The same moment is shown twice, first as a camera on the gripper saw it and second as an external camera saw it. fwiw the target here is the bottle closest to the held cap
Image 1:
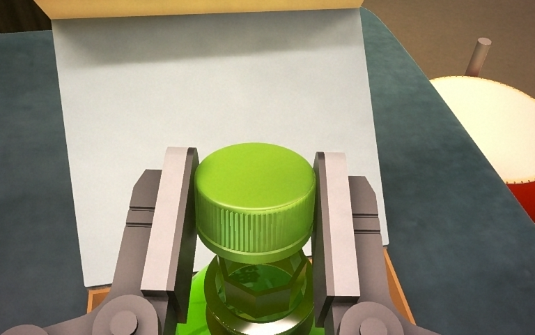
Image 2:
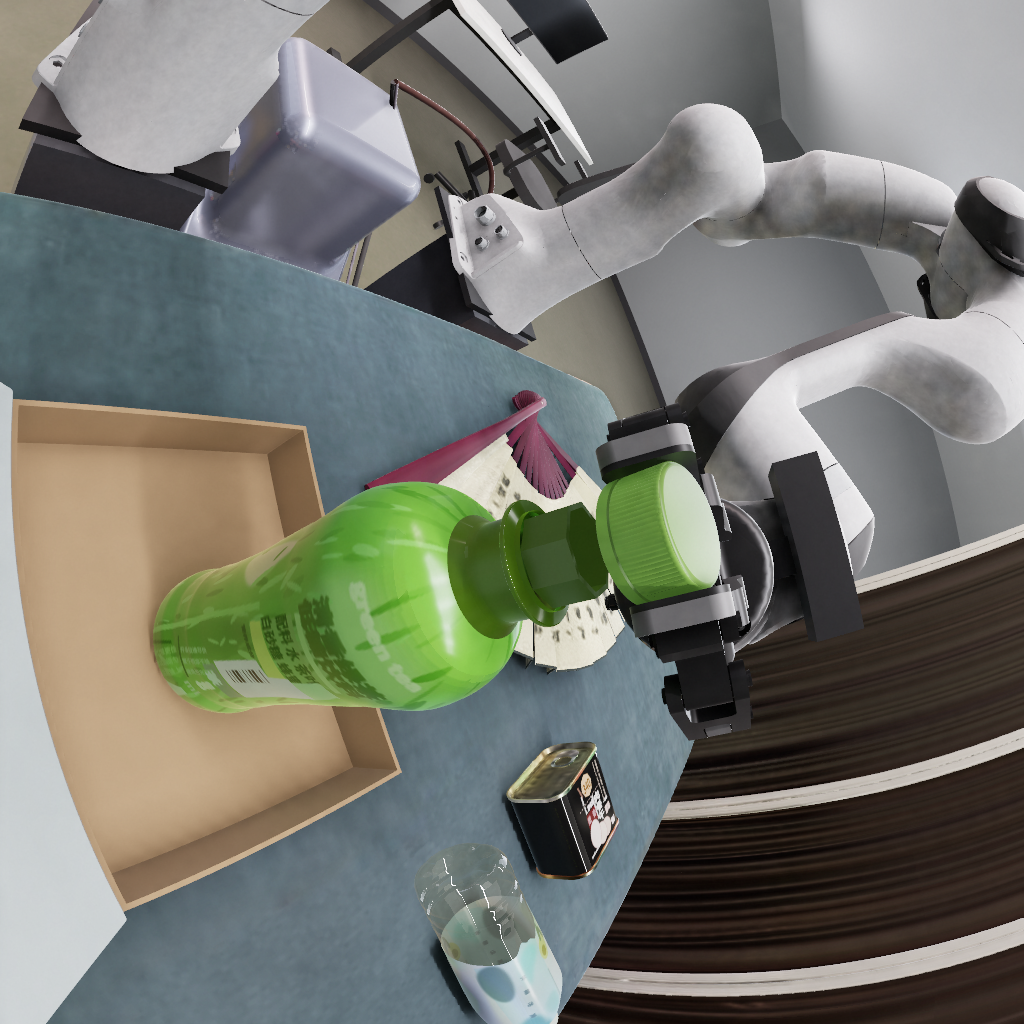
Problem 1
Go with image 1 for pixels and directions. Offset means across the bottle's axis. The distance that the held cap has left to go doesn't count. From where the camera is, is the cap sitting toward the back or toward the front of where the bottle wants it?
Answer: back

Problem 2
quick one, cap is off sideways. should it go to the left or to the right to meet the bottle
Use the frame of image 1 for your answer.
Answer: to the right

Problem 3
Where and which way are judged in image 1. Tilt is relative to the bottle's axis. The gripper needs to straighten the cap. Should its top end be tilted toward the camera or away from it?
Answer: toward
